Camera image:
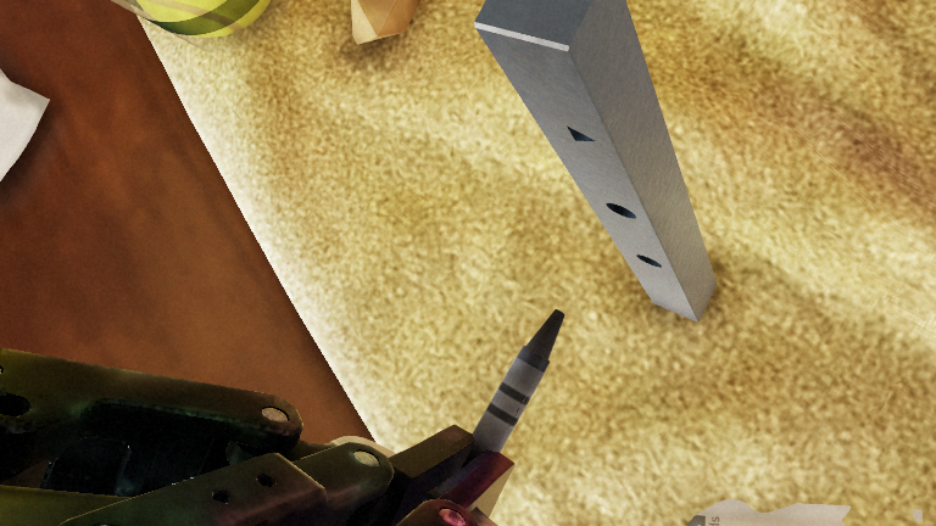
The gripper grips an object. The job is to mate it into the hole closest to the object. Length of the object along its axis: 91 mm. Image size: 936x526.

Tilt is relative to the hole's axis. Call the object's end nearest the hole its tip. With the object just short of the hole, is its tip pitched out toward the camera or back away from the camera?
Out toward the camera
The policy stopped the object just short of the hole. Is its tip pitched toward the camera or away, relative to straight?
Its tip is pitched toward the camera.
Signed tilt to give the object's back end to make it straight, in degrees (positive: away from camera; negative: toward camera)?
-3°
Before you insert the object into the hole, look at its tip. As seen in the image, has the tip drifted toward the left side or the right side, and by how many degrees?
The right side, 3 degrees
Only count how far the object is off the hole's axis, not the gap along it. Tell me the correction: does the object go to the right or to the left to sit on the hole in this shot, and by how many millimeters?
To the right, 2.2 millimeters
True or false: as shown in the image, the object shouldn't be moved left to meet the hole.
True
